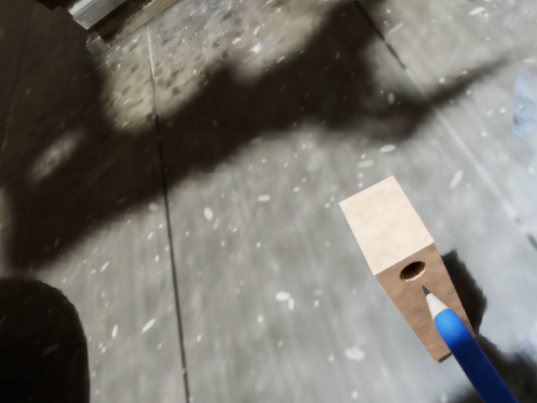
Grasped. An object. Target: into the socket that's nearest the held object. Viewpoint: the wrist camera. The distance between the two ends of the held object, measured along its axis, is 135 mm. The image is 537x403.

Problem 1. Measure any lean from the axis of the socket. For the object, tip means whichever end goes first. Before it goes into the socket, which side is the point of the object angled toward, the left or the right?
It's angled toward the left.

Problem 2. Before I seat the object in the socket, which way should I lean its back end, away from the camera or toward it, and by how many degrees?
Toward the camera, by 2 degrees.

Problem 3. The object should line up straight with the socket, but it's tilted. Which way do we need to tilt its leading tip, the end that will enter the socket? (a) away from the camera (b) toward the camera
a

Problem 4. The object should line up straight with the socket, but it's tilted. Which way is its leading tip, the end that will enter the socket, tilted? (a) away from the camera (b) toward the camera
b

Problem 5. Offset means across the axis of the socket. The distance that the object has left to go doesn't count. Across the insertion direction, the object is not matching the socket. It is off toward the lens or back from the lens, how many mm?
Back from the lens, 9.7 mm.
